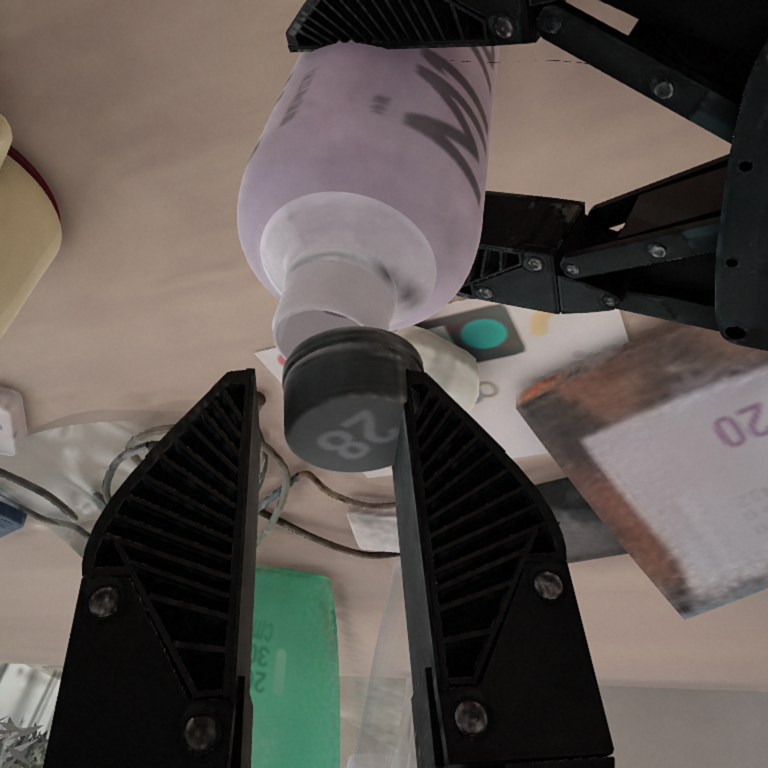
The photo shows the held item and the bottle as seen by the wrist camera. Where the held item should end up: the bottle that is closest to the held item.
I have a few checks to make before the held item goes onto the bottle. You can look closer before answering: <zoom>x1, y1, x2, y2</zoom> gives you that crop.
<zoom>250, 270, 500, 520</zoom>
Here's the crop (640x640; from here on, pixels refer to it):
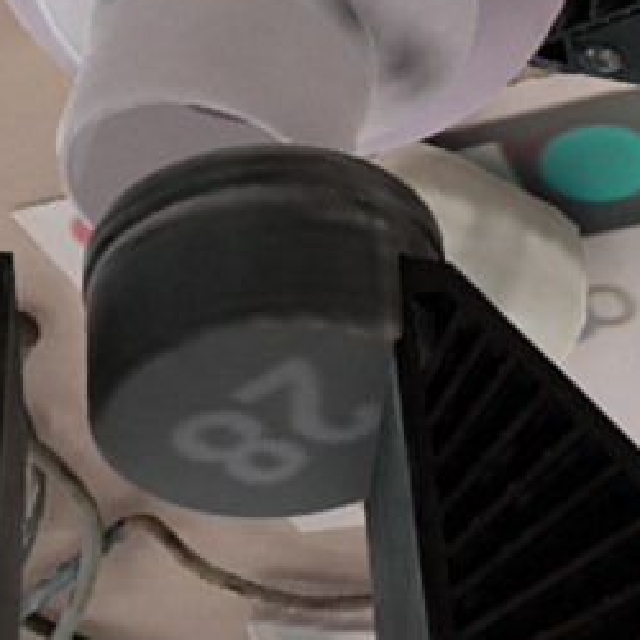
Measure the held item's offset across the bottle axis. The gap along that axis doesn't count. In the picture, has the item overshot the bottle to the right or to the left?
It has overshot to the right.
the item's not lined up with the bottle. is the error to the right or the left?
to the right
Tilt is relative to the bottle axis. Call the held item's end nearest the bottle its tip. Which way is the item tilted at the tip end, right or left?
Left
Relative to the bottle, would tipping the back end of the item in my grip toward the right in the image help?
No
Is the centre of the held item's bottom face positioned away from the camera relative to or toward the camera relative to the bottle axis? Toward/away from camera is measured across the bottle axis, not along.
away
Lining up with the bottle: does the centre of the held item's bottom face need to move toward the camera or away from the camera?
toward
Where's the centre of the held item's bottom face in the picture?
(264, 262)
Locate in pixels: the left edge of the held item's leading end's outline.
(83, 248)
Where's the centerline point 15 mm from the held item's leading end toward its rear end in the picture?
(273, 407)
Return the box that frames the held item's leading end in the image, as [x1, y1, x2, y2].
[83, 138, 442, 367]
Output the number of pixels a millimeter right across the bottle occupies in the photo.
11.7
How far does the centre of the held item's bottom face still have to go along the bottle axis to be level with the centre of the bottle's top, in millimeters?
3.9 mm
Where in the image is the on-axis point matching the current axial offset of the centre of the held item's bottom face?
(186, 227)
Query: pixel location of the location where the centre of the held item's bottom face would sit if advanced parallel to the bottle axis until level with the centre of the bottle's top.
(272, 228)
